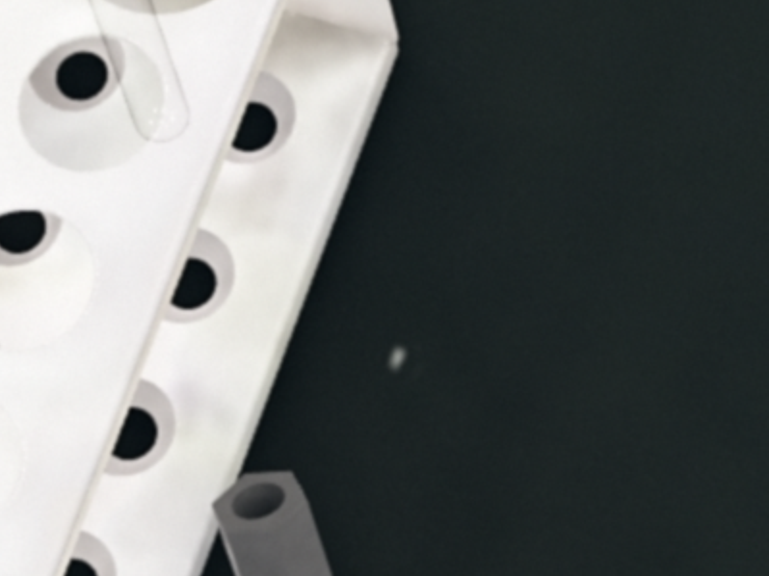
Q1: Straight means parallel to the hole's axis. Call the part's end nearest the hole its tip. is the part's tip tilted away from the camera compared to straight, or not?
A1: yes

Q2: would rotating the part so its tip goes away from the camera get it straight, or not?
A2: no

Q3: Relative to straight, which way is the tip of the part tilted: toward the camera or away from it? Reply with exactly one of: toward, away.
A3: away

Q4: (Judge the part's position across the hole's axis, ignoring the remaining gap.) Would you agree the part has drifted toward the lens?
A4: Yes

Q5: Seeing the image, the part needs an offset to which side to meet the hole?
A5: The left
